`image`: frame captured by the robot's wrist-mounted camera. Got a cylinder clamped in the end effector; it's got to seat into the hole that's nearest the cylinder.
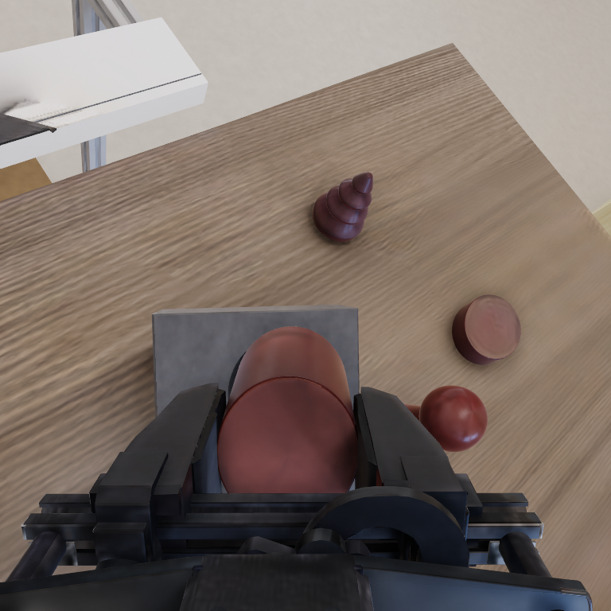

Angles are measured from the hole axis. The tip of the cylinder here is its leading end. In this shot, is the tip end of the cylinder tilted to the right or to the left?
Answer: It's tilted to the right.
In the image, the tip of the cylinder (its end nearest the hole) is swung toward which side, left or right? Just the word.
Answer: right
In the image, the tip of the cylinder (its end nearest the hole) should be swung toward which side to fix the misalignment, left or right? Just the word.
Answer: left
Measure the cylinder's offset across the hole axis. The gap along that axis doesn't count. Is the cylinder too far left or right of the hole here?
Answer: right
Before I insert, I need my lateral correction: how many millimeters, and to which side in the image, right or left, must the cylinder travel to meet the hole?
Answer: 2 mm, left
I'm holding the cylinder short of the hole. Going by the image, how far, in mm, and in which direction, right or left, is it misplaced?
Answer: 2 mm, right
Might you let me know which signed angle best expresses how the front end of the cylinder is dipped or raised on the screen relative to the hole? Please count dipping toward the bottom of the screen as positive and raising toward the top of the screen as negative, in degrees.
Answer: -13°
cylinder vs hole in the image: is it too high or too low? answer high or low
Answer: high
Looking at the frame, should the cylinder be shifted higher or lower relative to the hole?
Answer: Lower
